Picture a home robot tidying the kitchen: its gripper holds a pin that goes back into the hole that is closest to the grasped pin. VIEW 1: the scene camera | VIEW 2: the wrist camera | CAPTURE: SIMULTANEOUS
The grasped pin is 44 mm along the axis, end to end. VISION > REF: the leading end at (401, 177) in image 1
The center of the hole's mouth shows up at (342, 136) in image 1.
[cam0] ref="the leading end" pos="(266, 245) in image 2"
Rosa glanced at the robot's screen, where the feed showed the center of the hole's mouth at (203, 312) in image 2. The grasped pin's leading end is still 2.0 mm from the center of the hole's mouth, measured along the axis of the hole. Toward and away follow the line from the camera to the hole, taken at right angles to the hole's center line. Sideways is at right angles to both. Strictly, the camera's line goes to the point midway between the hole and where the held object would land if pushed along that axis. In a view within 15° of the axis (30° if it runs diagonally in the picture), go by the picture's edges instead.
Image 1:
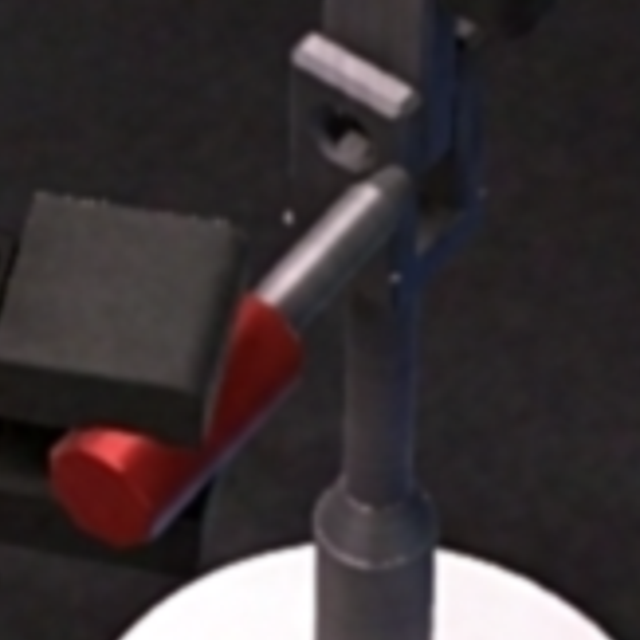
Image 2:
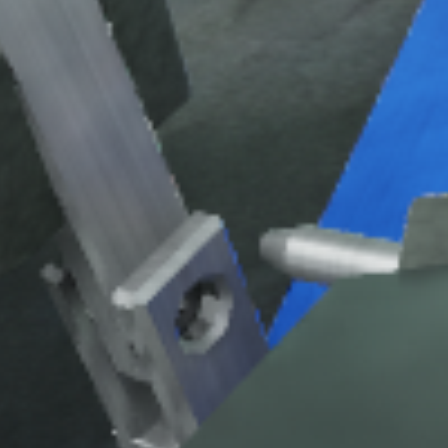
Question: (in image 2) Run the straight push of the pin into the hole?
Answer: No. Swing the pin's back end 4.1° toward the bottom of the picture, pivoting on its leading end. Move the pin 7 mm toward the bottom of the picture and 3 mm nearer to the camera. Then push it straight in.
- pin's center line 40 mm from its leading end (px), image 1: (125, 470)
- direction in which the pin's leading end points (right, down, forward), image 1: [0.61, -0.61, 0.51]
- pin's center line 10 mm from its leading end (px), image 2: (352, 262)
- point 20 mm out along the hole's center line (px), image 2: (379, 373)
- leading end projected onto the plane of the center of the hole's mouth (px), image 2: (250, 240)
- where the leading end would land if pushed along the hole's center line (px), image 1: (415, 163)
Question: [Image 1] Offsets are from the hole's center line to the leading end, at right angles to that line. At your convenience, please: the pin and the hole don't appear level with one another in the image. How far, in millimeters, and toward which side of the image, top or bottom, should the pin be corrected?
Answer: Toward the top, 6 mm
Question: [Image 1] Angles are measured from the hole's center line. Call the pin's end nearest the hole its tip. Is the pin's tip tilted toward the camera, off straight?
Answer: No.
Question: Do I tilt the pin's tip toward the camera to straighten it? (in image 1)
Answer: Yes.
